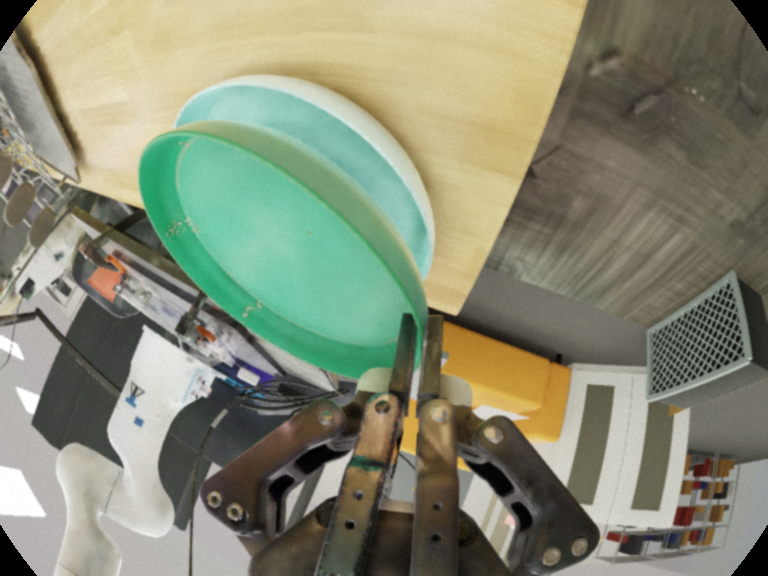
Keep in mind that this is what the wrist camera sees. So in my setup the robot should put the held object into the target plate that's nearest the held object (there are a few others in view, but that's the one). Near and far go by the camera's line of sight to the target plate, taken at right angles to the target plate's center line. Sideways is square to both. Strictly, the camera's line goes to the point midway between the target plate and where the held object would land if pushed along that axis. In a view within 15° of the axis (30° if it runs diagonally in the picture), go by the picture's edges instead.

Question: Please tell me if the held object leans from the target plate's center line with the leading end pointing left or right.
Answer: Right

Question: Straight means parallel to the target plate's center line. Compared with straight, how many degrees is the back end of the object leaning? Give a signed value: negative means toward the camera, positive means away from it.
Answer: -4°

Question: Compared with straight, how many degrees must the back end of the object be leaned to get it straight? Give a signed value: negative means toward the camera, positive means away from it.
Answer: +4°
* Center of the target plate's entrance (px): [283, 220]
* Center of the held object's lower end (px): [281, 258]
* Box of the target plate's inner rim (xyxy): [174, 86, 428, 301]
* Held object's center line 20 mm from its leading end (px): [261, 284]
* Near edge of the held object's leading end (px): [352, 172]
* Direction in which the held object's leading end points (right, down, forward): [0.40, -0.75, 0.53]
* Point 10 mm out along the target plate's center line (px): [275, 233]
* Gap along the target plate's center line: 24.2 mm
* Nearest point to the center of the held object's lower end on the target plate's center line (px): [263, 251]
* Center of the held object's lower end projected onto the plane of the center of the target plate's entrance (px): [302, 226]
